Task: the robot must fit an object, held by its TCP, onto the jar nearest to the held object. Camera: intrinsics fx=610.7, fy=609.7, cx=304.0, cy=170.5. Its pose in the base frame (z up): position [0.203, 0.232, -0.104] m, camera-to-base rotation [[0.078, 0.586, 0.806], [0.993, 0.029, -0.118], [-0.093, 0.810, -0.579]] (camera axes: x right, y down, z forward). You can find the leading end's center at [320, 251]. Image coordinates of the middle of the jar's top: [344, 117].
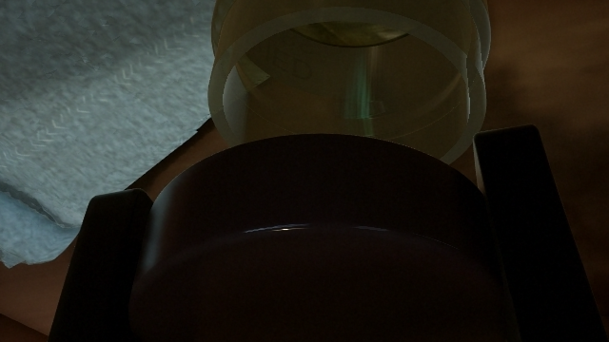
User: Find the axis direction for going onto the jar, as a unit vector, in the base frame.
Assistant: [0.00, 0.00, -1.00]

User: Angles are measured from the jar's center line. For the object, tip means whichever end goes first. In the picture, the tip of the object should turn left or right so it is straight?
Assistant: right

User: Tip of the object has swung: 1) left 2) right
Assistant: 1

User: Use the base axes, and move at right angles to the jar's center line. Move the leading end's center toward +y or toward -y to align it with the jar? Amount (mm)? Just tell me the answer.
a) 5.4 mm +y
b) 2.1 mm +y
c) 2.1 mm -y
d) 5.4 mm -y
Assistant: b

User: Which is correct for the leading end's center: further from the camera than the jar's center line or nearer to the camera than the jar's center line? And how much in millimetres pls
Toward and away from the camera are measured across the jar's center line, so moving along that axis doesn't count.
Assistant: 4.8 mm further

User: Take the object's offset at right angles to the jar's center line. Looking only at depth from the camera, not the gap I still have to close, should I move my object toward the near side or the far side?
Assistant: Toward the near side.

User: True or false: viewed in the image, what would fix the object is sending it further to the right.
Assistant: True

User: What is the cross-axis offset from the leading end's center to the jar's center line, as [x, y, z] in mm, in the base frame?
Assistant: [-4.6, 2.1, 0.0]

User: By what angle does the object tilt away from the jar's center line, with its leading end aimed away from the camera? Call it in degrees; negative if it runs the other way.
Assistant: 5.5

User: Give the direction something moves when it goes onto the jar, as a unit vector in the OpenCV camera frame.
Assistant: [0.09, -0.81, 0.58]

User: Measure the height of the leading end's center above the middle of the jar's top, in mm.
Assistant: 18.9

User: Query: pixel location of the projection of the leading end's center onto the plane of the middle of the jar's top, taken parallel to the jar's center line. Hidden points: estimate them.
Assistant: [330, 137]

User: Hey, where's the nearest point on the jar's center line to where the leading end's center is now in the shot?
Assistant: [335, 234]

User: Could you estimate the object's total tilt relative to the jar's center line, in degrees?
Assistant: 6.9
